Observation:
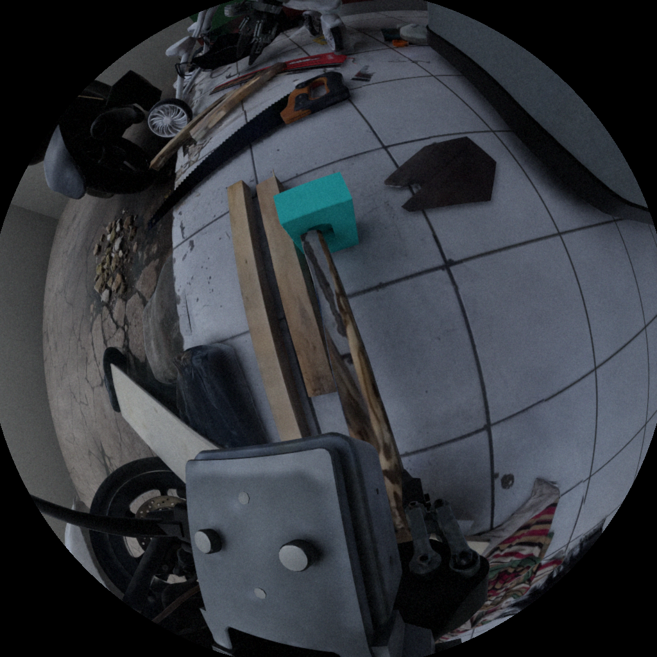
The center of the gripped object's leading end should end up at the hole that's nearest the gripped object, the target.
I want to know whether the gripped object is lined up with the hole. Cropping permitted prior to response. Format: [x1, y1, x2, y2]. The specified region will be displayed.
[220, 180, 410, 370]
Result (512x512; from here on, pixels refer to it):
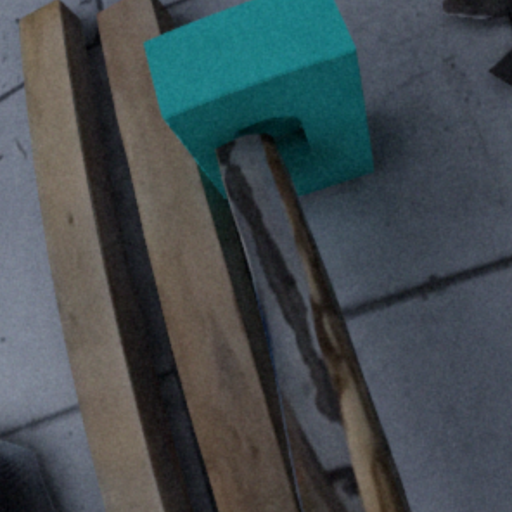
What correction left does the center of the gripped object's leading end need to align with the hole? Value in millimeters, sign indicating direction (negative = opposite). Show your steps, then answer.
Leading end at (253, 163), hole at (274, 143)
Gap along the axis ≈ 4.9 mm
Pushed straight in, it lands at (249, 152)
Its miss has a component of 25.7 px left
Scale that way ≈ 2.73 px/mm
Offset = 25.7 / 2.73 = 9.4 mm
So: -9.4
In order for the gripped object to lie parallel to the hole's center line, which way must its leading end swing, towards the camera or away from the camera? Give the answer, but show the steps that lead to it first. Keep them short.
If it were straight, the gripped object would be seen about 62° from end-on
It's seen about 51° from end-on
Its rear end leans 62 - 51 = 11° towards the camera, so its leading end points away from the camera
So: Towards
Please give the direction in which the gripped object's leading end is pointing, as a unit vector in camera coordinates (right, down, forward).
[-0.27, -0.91, 0.31]
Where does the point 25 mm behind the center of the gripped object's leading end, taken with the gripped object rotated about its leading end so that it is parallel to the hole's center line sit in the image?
(271, 222)
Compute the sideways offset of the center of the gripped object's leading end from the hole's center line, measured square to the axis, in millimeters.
9.4
